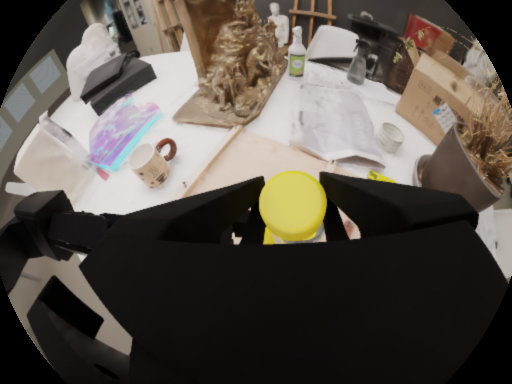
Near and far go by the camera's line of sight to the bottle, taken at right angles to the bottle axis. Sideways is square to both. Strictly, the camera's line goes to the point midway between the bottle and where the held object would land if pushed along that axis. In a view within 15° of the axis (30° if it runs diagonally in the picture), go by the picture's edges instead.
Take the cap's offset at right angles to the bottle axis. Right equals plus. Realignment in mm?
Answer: 6 mm
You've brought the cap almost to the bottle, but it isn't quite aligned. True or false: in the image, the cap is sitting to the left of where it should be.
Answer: True
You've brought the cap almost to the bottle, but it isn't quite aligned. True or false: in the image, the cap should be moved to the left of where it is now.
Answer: False
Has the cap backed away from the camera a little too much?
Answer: Yes
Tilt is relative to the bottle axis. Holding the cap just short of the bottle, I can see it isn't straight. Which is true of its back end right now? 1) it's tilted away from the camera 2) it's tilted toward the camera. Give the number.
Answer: 2
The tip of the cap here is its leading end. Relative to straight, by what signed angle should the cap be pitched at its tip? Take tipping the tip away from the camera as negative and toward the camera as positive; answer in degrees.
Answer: +9.9°
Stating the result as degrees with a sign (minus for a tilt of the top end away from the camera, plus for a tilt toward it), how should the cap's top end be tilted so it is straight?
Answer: -9.9°
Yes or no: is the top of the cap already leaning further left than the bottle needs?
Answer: yes
